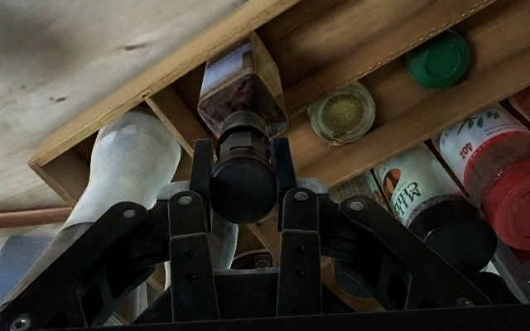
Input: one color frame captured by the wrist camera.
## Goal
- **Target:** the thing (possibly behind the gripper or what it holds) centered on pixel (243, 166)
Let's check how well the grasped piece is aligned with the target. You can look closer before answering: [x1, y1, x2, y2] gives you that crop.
[180, 110, 310, 240]
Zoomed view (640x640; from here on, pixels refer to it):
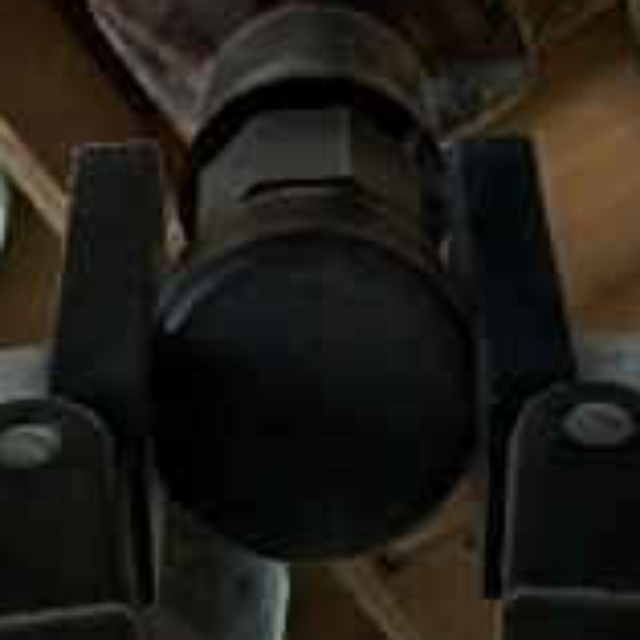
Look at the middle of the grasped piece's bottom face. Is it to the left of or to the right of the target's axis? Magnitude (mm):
0 mm
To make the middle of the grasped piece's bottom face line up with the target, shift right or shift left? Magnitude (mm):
0 mm
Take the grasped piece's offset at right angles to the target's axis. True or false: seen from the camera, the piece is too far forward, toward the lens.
True
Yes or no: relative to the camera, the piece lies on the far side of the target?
No
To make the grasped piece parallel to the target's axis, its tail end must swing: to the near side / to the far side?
far side
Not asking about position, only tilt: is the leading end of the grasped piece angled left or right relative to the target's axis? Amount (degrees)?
1° left
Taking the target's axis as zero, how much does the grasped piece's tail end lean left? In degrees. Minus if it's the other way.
-1
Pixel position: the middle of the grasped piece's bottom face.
(310, 340)
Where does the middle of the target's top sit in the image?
(312, 279)
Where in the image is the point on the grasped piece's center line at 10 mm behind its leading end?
(311, 373)
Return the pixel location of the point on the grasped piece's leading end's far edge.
(310, 489)
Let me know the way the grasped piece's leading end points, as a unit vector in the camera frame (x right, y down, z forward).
[-0.06, -0.25, 0.97]
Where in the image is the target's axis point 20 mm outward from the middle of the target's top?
(313, 398)
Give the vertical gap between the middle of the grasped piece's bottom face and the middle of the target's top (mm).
15
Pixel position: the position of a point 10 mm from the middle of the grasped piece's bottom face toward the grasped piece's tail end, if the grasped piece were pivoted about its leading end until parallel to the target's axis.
(309, 404)
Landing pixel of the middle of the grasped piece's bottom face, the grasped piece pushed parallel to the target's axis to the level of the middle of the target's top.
(310, 254)
